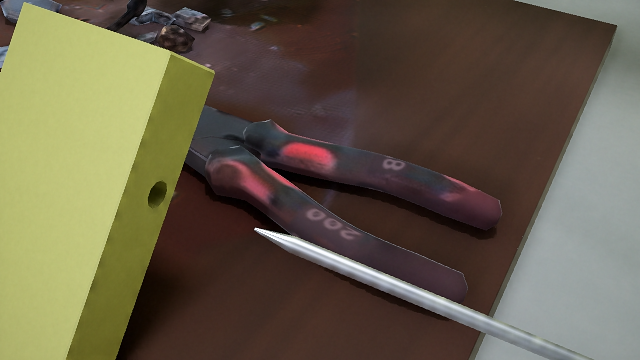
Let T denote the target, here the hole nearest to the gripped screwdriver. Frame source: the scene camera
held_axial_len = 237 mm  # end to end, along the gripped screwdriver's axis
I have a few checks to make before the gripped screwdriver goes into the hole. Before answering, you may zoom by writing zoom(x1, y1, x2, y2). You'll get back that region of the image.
zoom(110, 50, 360, 300)
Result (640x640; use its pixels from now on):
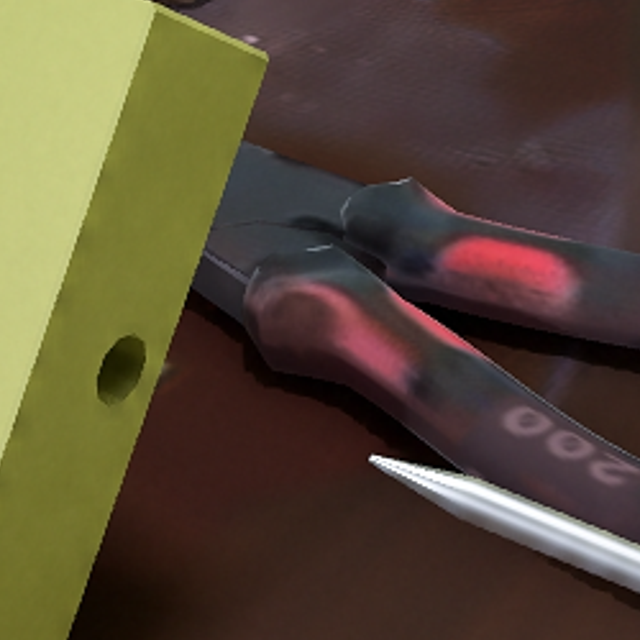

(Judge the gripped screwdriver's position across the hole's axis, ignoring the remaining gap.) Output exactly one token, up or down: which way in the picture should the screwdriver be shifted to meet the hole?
down
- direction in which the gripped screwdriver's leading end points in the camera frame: [-0.92, -0.38, -0.01]
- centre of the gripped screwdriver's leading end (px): (369, 458)
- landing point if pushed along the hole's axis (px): (124, 355)
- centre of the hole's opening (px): (121, 369)

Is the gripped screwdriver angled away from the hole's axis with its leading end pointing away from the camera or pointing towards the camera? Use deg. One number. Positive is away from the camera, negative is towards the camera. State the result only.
-21

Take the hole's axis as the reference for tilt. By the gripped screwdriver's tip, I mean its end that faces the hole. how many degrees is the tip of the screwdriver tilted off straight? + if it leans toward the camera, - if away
+21°
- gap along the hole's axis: 31 mm
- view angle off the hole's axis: 59°
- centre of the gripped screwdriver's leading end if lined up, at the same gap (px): (366, 473)
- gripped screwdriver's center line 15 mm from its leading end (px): (505, 513)
